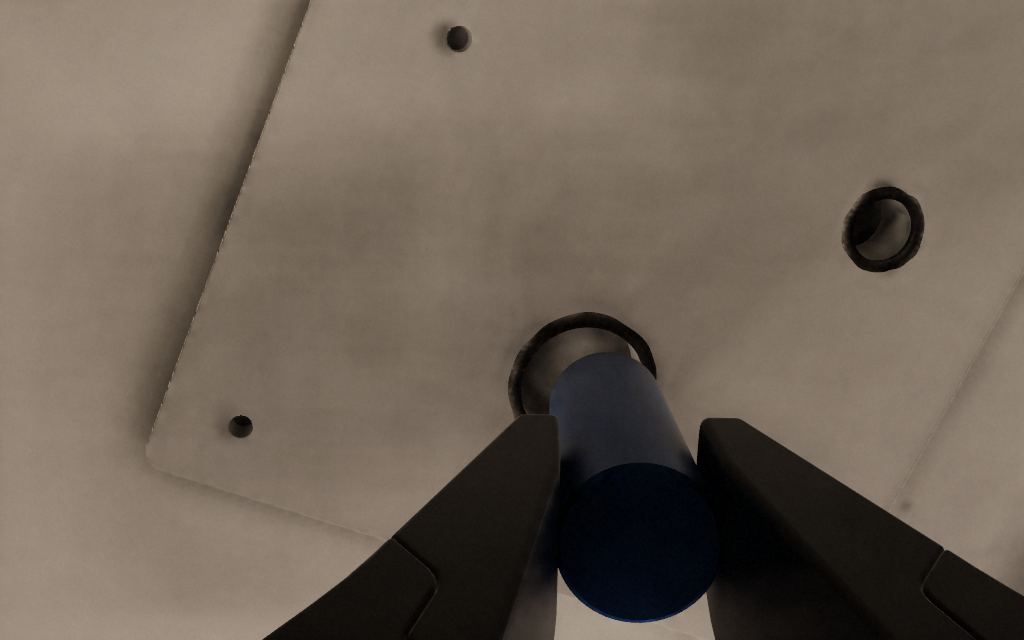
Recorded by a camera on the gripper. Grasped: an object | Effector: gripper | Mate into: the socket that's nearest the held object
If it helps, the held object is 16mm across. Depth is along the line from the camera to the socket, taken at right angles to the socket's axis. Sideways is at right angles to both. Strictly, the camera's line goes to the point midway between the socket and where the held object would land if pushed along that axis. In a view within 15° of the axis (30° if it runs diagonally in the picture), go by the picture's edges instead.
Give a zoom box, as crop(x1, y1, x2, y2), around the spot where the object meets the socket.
crop(310, 130, 820, 640)
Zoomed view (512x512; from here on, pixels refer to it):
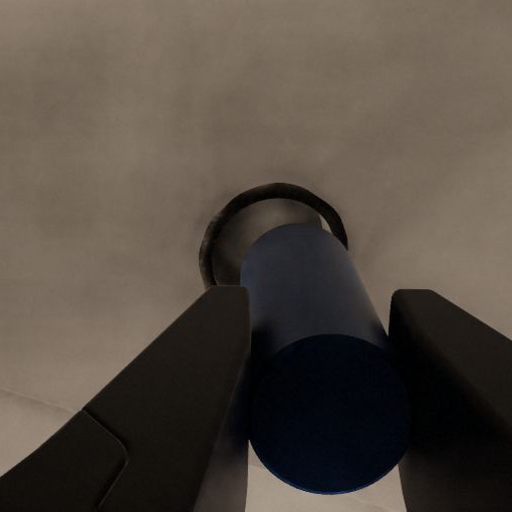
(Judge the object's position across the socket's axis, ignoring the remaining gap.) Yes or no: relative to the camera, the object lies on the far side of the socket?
Yes
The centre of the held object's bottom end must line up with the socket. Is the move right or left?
left
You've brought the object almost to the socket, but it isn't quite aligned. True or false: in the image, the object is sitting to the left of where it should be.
False
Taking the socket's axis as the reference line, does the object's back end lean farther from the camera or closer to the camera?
closer
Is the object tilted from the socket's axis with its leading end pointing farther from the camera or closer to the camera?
farther
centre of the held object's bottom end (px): (297, 277)
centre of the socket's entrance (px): (274, 258)
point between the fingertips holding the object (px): (304, 333)
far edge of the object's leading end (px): (324, 325)
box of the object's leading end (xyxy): [240, 222, 353, 332]
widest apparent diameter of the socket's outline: 127 px
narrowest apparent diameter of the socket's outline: 115 px
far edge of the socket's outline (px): (303, 307)
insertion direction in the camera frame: [-0.14, -0.30, 0.94]
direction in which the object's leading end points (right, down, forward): [0.03, -0.18, 0.98]
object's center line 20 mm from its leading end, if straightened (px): (334, 339)
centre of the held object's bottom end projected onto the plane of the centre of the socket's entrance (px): (286, 259)
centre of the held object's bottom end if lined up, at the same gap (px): (285, 276)
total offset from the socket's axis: 1.7 mm
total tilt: 12°
